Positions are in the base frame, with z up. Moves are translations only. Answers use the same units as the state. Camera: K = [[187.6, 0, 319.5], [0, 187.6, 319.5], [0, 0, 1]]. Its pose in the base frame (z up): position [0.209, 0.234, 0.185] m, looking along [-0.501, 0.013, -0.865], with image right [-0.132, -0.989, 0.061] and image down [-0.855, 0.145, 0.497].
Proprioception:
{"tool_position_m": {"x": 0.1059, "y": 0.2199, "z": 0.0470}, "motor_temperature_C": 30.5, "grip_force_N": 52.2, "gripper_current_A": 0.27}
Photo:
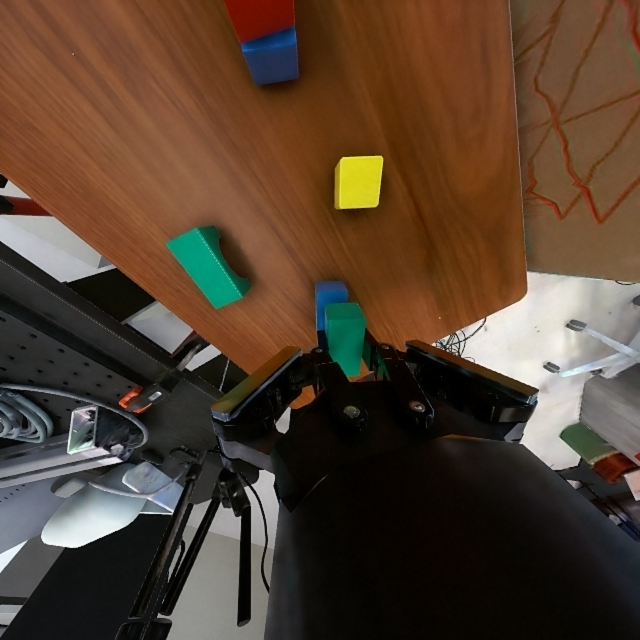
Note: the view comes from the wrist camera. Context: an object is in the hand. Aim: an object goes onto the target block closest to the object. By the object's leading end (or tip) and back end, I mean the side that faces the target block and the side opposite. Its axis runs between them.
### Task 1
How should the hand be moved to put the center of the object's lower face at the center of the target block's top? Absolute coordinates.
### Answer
{"x": 0.1131, "y": 0.2259, "z": 0.0373}
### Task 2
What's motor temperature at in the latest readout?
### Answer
30.5 C
